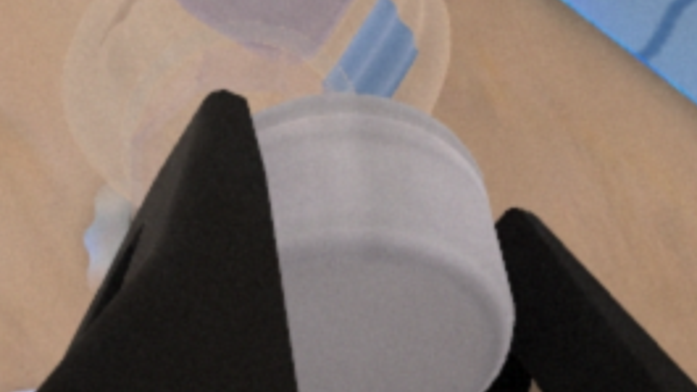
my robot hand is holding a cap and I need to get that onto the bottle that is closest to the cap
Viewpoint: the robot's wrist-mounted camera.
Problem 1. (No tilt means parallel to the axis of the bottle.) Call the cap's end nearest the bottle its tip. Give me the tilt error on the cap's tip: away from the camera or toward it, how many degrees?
Toward the camera, 22°

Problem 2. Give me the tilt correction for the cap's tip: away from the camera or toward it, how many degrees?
Away from the camera, 22°

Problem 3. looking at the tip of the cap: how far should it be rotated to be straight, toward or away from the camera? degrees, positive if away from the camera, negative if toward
+22°

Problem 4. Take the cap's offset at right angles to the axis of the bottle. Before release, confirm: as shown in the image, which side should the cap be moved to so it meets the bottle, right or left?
Left

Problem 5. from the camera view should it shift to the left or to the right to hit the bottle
to the left

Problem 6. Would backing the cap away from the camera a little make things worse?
No
